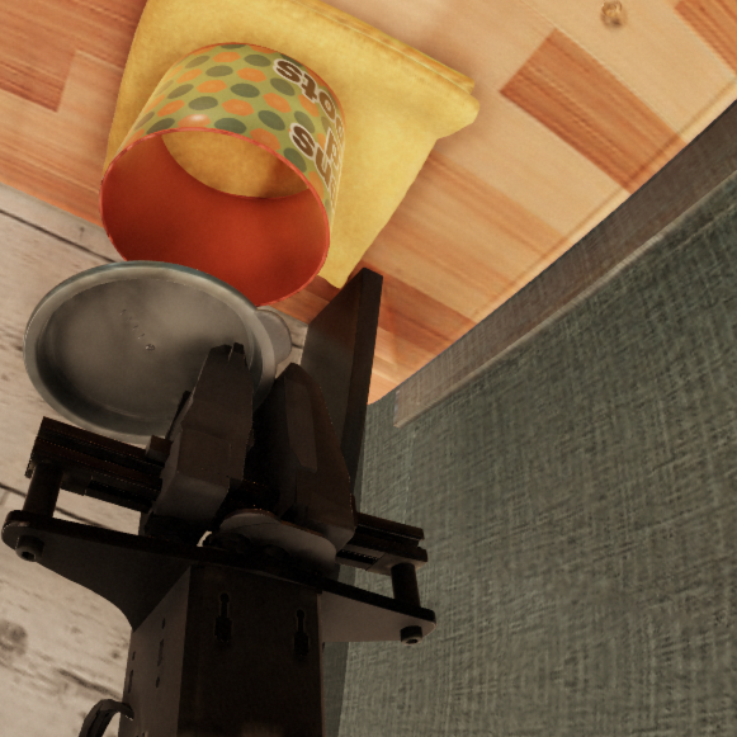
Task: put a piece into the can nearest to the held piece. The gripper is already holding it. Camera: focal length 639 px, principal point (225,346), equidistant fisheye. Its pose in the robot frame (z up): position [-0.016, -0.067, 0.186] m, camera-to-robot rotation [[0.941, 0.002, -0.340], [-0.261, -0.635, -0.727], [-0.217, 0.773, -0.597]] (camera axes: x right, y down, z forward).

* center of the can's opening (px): (210,228)
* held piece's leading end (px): (150,350)
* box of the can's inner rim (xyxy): [102, 131, 325, 305]
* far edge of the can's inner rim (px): (184,297)
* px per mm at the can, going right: 3.8
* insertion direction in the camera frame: [0.22, -0.77, 0.60]
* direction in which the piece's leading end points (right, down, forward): [-0.02, -0.70, 0.72]
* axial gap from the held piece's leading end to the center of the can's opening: 28.7 mm
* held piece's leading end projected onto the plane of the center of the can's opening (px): (178,273)
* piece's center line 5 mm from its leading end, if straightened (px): (144,365)
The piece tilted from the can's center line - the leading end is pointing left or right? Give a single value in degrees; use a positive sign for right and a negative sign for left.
-11
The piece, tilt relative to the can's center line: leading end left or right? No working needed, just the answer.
left
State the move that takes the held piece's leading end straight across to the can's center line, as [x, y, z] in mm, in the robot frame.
[14.8, 16.2, 0.0]
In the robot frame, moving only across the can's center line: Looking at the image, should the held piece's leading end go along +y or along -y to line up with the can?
+y
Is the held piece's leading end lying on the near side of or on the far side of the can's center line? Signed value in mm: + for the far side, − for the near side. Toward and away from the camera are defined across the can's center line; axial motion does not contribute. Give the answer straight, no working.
21.6
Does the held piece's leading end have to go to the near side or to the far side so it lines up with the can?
near side
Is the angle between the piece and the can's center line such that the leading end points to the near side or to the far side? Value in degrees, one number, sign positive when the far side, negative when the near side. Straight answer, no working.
12
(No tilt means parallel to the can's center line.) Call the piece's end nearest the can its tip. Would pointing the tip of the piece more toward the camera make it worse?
No
